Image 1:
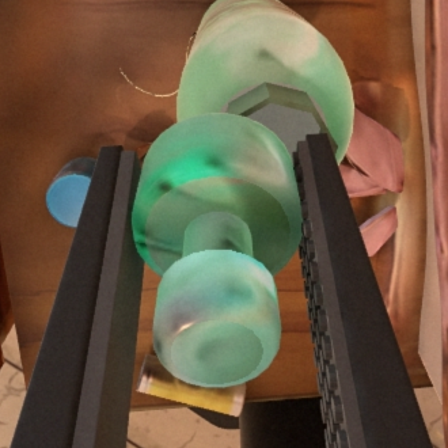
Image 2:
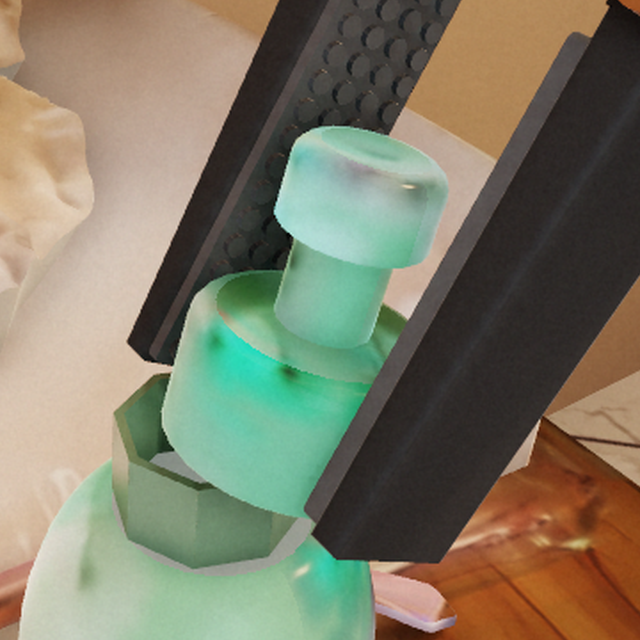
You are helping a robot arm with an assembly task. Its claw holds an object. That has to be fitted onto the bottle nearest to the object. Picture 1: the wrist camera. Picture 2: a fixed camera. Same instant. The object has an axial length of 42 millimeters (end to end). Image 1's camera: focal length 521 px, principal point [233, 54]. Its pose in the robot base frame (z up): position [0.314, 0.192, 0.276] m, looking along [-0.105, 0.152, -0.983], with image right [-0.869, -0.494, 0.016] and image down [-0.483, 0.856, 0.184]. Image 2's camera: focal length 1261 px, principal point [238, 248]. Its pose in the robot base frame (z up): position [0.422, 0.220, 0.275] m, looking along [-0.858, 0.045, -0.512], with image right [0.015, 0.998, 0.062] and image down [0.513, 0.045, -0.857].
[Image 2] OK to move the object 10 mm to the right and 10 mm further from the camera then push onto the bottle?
No. That move goes the wrong way. Swing the object's tail end 10 degrees to the left and 8 degrees nearer to the camera, pivoting on its leading end. Shift the object 10 mm to the left and 10 mm further from the camera. Then slide it straight on.
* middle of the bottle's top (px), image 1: [277, 154]
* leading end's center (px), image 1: [218, 177]
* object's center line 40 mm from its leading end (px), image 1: [216, 340]
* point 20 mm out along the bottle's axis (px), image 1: [287, 193]
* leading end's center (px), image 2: [284, 442]
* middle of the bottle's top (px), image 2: [211, 424]
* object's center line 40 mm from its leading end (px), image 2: [371, 166]
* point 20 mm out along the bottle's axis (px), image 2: [219, 306]
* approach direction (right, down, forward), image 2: [-0.06, 0.86, 0.51]
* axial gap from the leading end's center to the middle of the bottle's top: 6 mm
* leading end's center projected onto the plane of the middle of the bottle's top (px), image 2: [280, 476]
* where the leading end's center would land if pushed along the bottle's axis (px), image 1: [218, 167]
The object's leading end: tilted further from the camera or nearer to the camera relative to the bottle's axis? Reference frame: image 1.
nearer
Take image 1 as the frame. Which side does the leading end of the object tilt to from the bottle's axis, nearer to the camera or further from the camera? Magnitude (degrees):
nearer, 13 degrees
